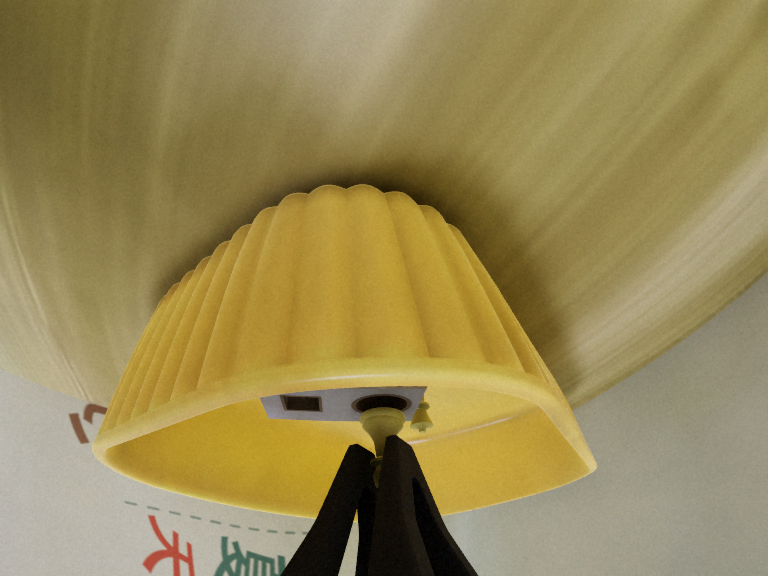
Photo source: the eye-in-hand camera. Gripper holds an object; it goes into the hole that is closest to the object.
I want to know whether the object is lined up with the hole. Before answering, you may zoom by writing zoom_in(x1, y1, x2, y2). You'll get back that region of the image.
zoom_in(340, 360, 440, 460)
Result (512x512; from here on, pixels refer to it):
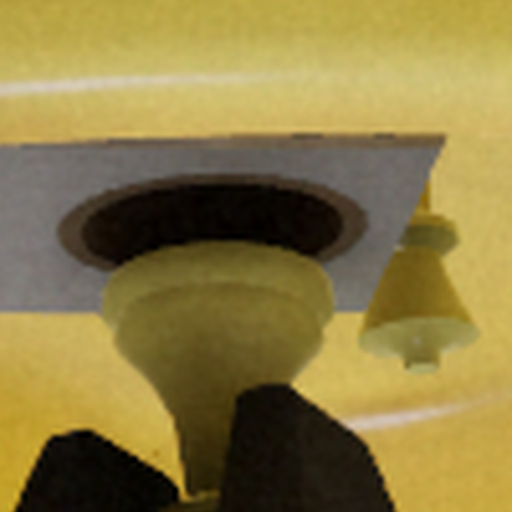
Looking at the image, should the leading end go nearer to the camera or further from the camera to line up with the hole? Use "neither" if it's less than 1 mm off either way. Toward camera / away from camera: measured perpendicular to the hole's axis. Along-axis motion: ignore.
nearer
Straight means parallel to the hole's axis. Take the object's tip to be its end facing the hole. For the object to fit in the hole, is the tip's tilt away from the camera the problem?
Yes
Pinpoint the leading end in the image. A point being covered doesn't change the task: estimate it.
(217, 290)
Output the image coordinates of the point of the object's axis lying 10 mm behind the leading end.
(223, 414)
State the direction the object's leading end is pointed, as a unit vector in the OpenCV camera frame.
[-0.05, -0.70, 0.72]
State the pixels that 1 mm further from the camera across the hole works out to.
5.2
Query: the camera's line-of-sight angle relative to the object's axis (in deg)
63.5
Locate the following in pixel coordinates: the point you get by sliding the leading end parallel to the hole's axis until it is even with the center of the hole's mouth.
(215, 254)
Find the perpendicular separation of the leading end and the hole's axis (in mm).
4.4
